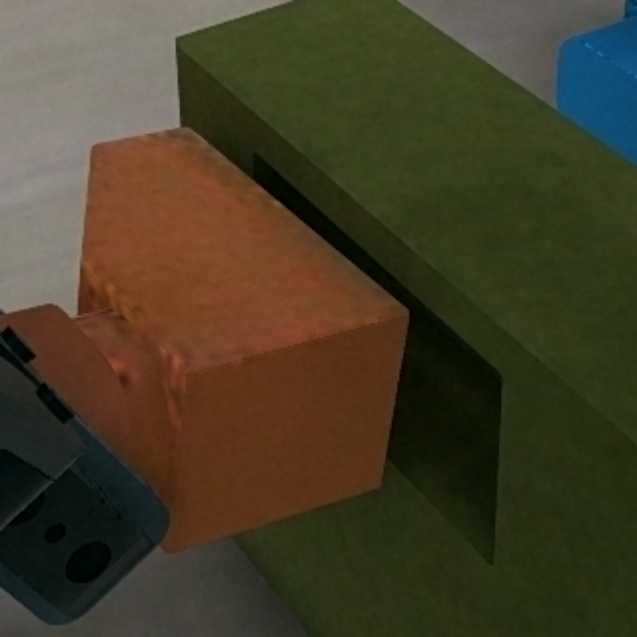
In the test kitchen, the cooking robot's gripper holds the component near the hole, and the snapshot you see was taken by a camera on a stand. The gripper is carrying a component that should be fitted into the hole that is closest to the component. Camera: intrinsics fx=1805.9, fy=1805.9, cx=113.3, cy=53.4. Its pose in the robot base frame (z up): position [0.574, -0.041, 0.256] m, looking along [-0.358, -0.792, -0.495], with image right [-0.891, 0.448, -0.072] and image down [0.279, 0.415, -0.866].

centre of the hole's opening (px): [365, 346]
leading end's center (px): [280, 295]
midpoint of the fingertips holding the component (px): [34, 470]
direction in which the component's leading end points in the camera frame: [0.87, -0.15, 0.47]
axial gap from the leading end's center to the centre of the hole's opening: 4.9 mm
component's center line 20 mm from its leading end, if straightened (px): [168, 338]
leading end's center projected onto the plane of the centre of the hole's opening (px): [307, 285]

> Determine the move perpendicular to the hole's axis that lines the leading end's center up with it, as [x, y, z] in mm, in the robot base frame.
[0.0, 16.5, -0.8]

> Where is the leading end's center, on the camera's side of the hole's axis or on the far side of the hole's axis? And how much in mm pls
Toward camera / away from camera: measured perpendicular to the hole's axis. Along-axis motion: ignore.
11.5 mm to the far side

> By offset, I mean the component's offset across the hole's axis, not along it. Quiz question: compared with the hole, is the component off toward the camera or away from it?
Away from it

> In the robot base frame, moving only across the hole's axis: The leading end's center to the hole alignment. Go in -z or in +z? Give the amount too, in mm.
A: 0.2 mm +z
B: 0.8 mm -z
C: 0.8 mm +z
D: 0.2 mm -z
B

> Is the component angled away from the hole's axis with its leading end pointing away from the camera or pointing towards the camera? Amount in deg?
8° away

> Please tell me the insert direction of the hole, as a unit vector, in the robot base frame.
[-1.00, 0.00, 0.00]
